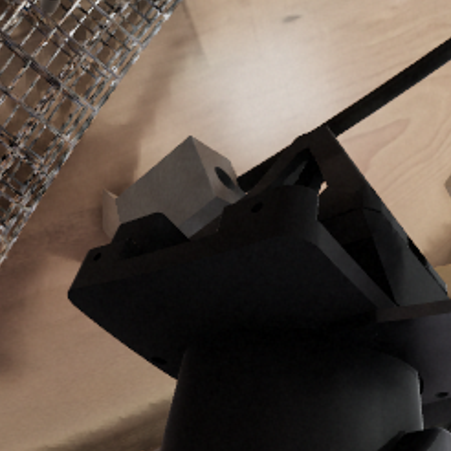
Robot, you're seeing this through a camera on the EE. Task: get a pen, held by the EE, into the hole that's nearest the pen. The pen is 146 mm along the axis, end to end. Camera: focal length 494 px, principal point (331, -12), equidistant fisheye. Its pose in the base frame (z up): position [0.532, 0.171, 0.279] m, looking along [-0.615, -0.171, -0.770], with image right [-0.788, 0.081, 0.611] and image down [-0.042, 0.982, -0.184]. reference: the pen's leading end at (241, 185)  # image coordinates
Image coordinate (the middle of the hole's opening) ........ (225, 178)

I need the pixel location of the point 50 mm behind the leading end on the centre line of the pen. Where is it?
(344, 121)
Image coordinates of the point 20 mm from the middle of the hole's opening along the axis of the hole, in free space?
(262, 148)
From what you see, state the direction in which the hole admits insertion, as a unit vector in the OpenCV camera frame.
[-0.75, 0.65, -0.07]
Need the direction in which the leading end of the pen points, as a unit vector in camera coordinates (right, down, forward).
[-0.83, 0.55, -0.06]
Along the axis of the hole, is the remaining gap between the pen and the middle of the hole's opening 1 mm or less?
yes
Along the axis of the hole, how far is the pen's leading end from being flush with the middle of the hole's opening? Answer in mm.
1.0 mm
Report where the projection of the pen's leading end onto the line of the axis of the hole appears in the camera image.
(226, 177)
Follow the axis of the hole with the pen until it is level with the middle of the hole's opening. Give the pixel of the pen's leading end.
(239, 187)
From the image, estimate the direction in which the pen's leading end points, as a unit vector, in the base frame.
[0.67, 0.48, -0.56]
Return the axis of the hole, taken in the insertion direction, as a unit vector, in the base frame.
[0.61, 0.59, -0.52]
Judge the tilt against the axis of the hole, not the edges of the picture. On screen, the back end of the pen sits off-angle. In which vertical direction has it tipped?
Down
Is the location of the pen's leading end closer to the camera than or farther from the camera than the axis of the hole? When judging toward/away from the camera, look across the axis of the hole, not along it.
farther
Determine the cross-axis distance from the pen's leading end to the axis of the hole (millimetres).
9.2 mm
